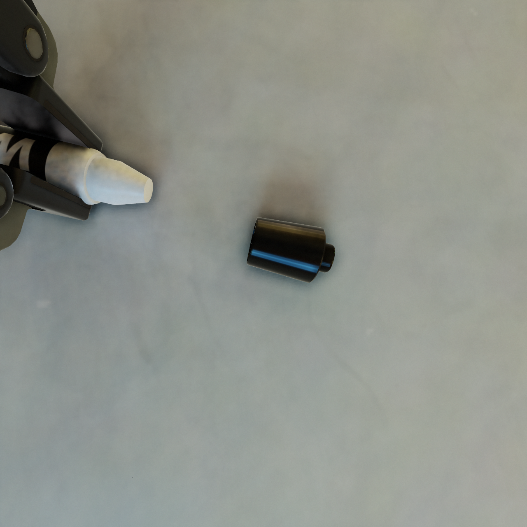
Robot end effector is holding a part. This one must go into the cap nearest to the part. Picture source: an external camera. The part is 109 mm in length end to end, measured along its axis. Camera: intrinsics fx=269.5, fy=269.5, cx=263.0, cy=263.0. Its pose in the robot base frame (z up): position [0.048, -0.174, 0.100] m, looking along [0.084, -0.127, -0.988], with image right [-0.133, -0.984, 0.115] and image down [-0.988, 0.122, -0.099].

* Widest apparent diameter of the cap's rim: 43 px
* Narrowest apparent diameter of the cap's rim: 1 px
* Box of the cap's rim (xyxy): [246, 219, 256, 261]

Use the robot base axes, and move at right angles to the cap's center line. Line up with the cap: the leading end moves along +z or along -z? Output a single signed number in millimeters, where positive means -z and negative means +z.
-1

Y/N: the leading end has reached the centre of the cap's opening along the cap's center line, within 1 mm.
No
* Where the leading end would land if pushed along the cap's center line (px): [256, 216]

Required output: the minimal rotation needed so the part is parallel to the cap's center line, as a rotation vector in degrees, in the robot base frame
[0, 0, 0]

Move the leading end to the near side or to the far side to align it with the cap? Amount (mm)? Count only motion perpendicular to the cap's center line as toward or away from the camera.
Unclear from this view: probably between 16 mm to the near side and 11 mm to the far side. A closer look or another angle would help.

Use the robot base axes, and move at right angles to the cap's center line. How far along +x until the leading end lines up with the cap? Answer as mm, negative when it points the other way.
-8
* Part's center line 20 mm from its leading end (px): [86, 176]
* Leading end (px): [148, 190]

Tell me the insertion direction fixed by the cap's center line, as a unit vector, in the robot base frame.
[-0.34, -0.94, 0.00]
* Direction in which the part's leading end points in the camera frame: [0.97, 0.21, 0.10]
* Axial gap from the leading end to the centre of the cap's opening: 37 mm
